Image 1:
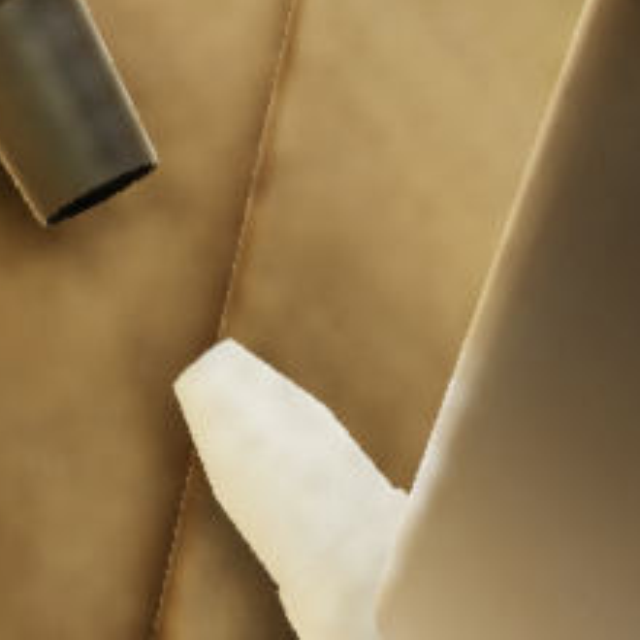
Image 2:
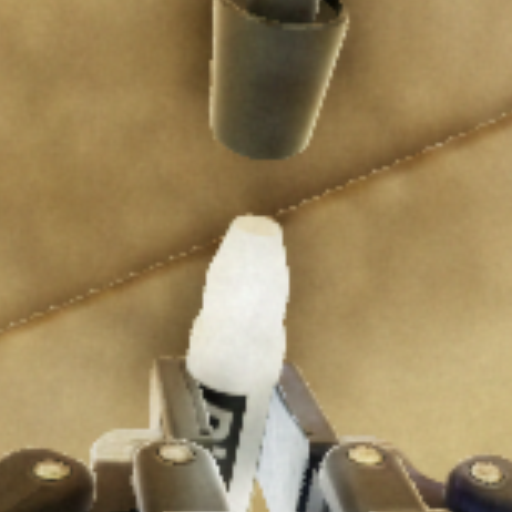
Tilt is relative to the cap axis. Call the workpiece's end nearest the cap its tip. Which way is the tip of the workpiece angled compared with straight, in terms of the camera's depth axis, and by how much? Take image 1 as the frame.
Away from the camera, 11°

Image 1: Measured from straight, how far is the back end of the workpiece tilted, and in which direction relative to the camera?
11°, toward the camera

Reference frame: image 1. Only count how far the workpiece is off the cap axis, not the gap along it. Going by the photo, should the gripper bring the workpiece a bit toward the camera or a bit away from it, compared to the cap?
A bit toward the camera, 3 mm.

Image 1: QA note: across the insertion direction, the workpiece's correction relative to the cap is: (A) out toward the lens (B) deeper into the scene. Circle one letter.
A

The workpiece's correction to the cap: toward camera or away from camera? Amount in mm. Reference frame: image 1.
Toward camera, 3 mm.

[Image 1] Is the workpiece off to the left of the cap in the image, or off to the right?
It's off to the right.

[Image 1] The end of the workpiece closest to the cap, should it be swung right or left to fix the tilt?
It should be swung right.

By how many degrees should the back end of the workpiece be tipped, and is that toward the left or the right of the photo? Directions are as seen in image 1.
10°, toward the left.
